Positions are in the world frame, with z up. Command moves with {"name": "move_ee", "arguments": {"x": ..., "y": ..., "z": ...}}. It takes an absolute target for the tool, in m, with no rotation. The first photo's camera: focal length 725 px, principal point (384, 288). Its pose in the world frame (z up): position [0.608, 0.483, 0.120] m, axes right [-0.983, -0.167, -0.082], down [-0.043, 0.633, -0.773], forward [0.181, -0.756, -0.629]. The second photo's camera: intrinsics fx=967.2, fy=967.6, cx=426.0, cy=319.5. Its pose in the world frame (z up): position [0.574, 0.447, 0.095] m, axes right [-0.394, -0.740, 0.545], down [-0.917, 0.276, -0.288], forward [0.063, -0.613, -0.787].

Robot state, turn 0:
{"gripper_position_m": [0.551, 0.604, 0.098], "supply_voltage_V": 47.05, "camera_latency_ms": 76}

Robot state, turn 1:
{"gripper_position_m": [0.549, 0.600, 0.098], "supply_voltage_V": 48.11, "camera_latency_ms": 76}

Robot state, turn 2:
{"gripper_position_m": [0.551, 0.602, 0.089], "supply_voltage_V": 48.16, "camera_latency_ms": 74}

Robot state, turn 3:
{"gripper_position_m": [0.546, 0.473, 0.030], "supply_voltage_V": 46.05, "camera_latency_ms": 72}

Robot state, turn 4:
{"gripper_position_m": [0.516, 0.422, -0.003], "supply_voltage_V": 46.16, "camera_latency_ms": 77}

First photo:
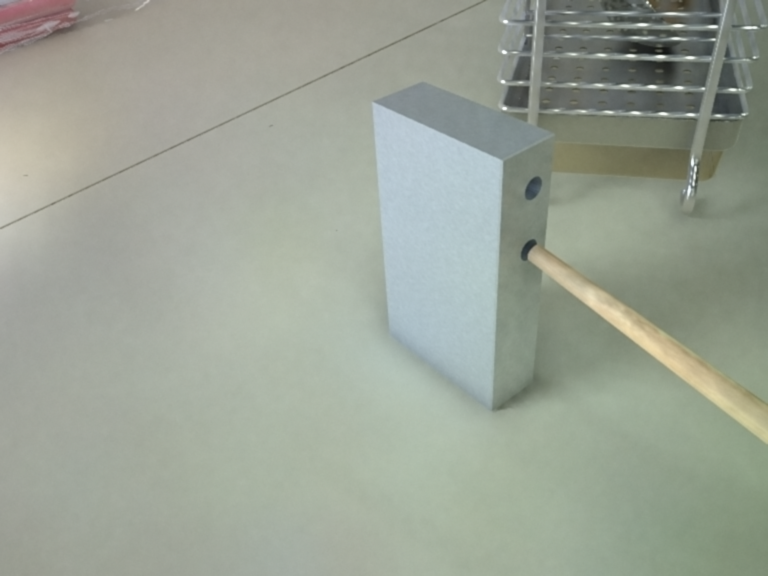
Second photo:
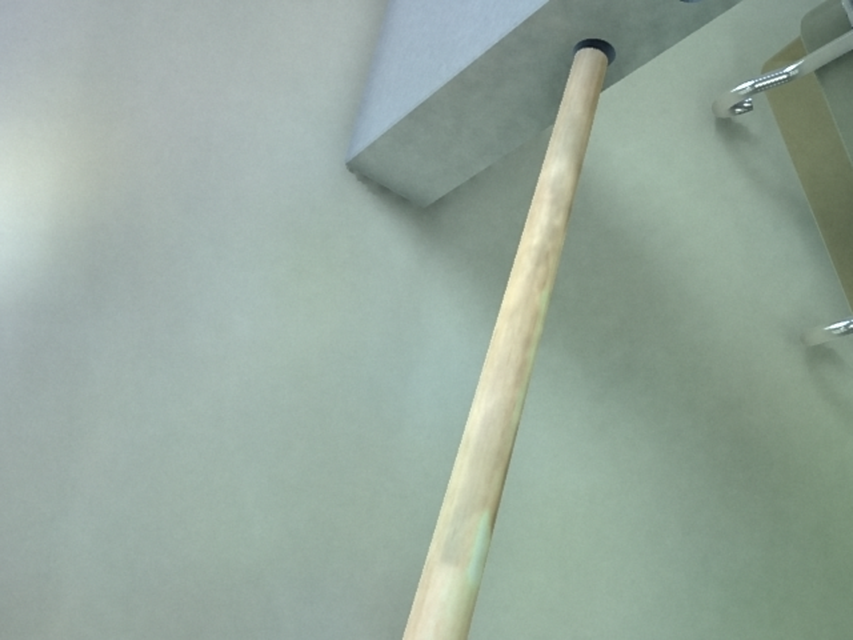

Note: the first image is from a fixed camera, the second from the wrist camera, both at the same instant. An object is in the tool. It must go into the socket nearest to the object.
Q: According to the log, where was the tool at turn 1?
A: [0.549, 0.600, 0.098]
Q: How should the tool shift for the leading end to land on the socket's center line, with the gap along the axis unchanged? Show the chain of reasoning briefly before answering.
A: Now at [0.516, 0.422, -0.003]
Move by [-0.001, -0.001, -0.002]
x: 0.516 - 0.001 = 0.515
y: 0.422 - 0.001 = 0.421
z: -0.003 - 0.002 = -0.005
=> {"name": "move_ee", "arguments": {"x": 0.515, "y": 0.421, "z": -0.005}}
